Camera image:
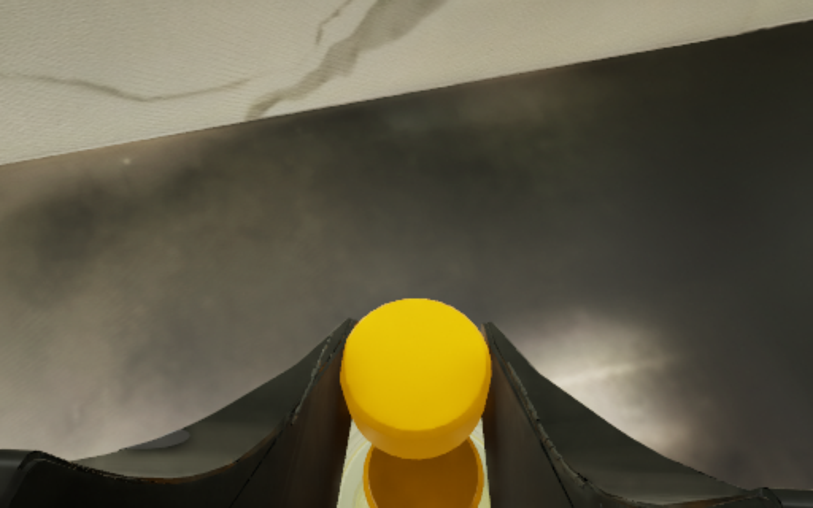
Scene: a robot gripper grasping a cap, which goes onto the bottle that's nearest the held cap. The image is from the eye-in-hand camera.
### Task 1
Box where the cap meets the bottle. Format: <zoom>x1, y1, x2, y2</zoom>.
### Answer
<zoom>290, 178, 620, 508</zoom>
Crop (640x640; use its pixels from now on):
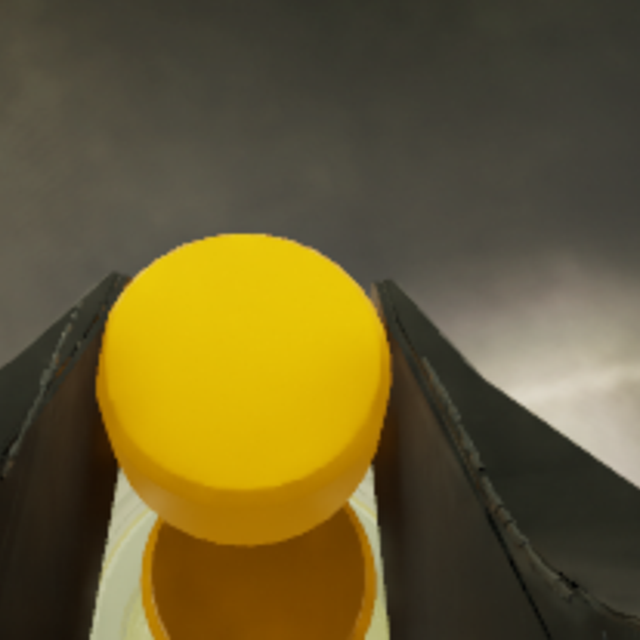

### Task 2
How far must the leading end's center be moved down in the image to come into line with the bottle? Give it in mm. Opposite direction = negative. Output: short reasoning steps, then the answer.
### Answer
Leading end at (244, 408), bottle at (258, 568)
Gap along the axis ≈ 14.3 mm
Pushed straight on, it lands at (245, 436)
Its miss has a component of 132.0 px up in the image
Scale that way ≈ 7.98 px/mm
Offset = 132.0 / 7.98 = 16.5 mm
Answer: 16.5

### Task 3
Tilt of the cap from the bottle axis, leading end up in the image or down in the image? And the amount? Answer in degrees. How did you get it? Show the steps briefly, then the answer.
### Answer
Leading end at (244, 408)
10 mm back along its center line: (243, 374)
If it were straight, that would be at (244, 384)
The difference has a component of 9.7 px up in the image
At about 8.62 px/mm, that's 9.7 / 8.62 = 1.1 mm
Its rear end leans asin(1.1 / 10) = 6° that way, so its leading end points down in the image
Answer: Down, 6°

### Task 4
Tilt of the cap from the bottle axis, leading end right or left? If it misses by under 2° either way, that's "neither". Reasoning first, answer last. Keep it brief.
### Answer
Leading end at (244, 408)
10 mm back along its center line: (243, 374)
If it were straight, that would be at (244, 384)
The difference has a component of 0.9 px left
At about 8.83 px/mm, that's 0.9 / 8.83 = 0.1 mm
Its rear end leans asin(0.1 / 10) = 1° that way, so its leading end points right
Answer: neither

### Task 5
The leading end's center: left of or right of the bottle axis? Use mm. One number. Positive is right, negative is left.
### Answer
-1.5

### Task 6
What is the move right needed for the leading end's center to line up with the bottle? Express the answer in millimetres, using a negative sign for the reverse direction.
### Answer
1.5

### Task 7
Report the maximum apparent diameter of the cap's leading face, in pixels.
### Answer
271 px

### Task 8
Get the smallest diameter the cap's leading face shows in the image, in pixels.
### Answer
257 px
